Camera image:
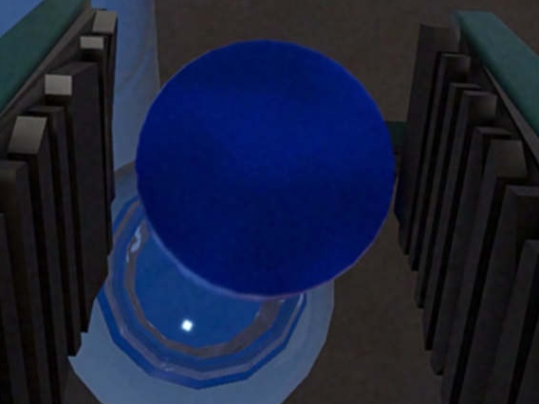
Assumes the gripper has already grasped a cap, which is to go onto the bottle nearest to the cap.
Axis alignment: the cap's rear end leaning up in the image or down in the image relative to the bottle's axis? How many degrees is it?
0°
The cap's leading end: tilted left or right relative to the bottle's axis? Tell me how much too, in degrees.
1° right
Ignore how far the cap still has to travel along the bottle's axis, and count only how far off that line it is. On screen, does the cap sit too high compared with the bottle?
Yes
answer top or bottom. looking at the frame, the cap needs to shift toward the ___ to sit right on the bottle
bottom
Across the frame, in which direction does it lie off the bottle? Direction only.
right
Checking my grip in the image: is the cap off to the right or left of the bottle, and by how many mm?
Right, 5.7 mm
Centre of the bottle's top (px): (208, 269)
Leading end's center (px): (256, 179)
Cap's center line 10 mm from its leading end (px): (264, 164)
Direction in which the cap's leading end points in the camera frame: [-0.05, 0.29, 0.96]
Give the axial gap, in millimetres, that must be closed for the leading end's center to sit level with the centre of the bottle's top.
Can't tell exactly when looking along the axis: about 1 to 12 mm. A look from the side would help.
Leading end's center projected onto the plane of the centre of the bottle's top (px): (252, 186)
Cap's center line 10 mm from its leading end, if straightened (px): (266, 164)
